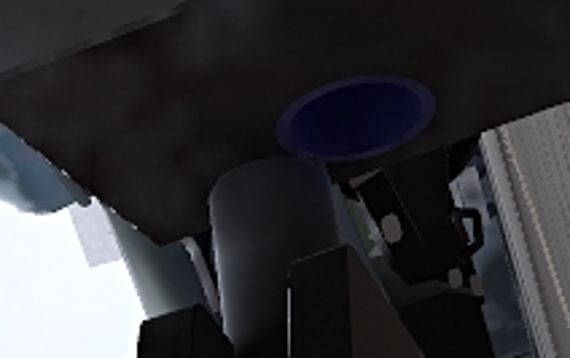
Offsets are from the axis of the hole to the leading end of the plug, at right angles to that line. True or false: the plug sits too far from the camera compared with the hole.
True
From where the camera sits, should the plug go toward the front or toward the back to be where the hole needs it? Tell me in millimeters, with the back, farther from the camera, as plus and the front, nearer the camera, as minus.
-3 mm
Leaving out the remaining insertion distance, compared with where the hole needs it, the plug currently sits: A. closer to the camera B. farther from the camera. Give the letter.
B
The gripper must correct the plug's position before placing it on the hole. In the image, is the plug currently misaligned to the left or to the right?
To the left
